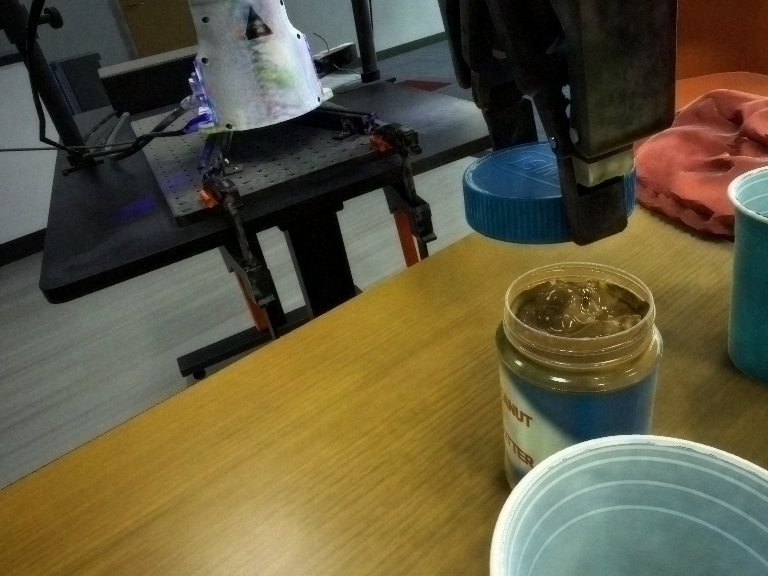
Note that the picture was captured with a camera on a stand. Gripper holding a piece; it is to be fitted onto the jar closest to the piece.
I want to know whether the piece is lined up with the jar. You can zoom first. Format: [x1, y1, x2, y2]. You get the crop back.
[420, 90, 740, 410]
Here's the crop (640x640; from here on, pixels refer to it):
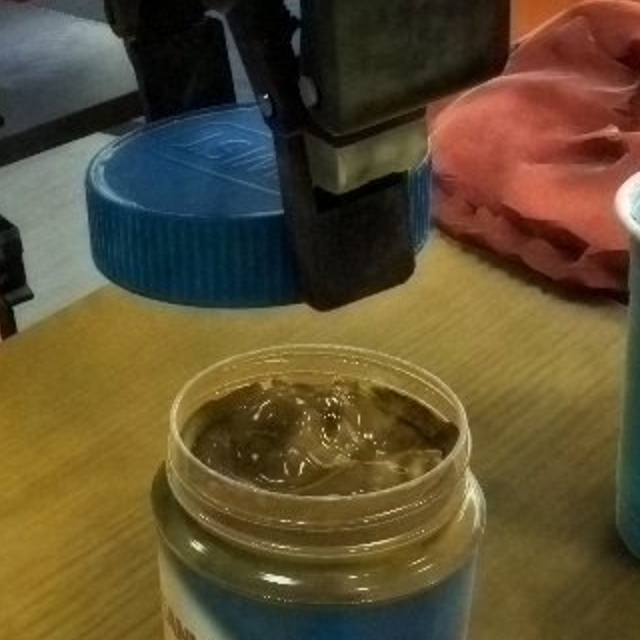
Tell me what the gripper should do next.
Shift the piece 13 mm to the right and 16 mm nearer to the camera. Then guide it straight on.
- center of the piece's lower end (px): (252, 234)
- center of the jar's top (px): (312, 413)
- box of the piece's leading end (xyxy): [91, 173, 429, 310]
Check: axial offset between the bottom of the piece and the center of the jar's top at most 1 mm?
no
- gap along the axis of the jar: 38 mm
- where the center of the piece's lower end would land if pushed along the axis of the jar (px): (254, 376)
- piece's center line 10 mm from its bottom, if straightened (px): (252, 192)
